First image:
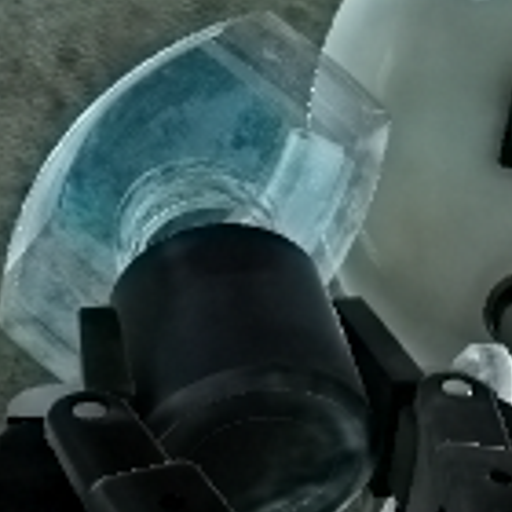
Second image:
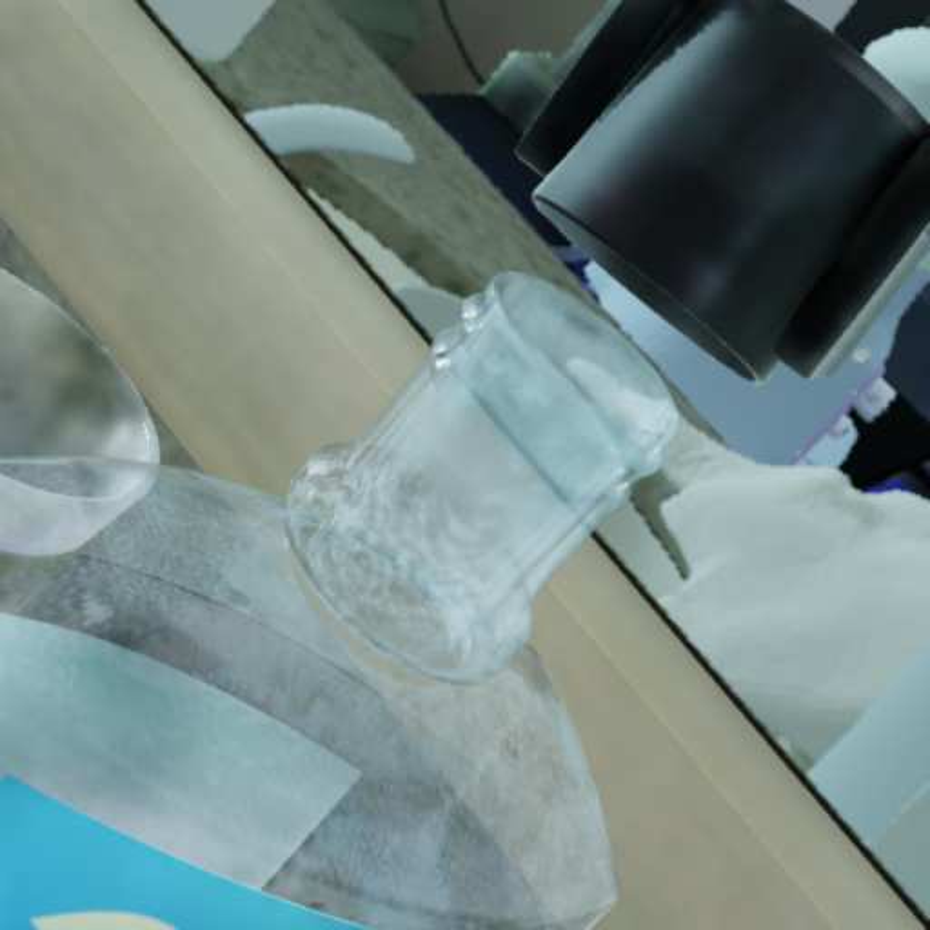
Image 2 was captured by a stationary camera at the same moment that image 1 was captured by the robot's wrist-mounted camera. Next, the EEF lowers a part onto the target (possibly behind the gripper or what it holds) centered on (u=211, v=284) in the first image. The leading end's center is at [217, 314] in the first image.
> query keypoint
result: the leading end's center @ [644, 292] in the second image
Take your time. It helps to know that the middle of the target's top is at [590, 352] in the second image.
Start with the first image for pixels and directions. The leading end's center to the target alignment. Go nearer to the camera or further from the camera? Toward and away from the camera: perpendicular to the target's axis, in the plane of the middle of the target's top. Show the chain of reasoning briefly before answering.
The first image: leading end at [217, 314], target at [211, 284]
The second image: leading end at [644, 292], target at [590, 352]
Let g be the gap along the axis, d the offset away from the first image's camera, and s the offset to the right in the first image
s ≈ -0.6 mm
In the first image it looks 5.8 mm out along the axis: 0.25 g + 0.97 d + 0.01 s = 5.8
In the second image it looks 11.6 mm out along the axis: 0.95 g + 0.31 d - 0.03 s = 11.6
Solving: g = 11.2 mm, d = 3.1 mm
Final answer: nearer

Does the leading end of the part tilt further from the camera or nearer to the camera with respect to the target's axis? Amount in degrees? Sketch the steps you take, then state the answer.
If it were straight, the part would be seen about 17° from end-on
It's seen about 38° from end-on
Its back end leans 38 - 17 = 21° further from the camera, so its leading end points nearer to the camera
Final answer: nearer, 21 degrees

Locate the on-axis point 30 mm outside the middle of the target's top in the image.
[224, 327]

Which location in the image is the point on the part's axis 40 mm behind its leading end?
[255, 464]

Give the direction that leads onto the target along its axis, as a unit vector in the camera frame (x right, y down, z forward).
[0.07, -0.21, 0.97]

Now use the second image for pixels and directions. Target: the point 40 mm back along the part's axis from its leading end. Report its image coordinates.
[823, 76]

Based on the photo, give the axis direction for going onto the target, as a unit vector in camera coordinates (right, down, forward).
[-0.61, 0.70, 0.37]

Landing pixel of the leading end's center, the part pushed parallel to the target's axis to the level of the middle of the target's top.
[595, 348]

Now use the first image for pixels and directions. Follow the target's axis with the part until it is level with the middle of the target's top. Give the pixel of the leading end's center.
[212, 299]
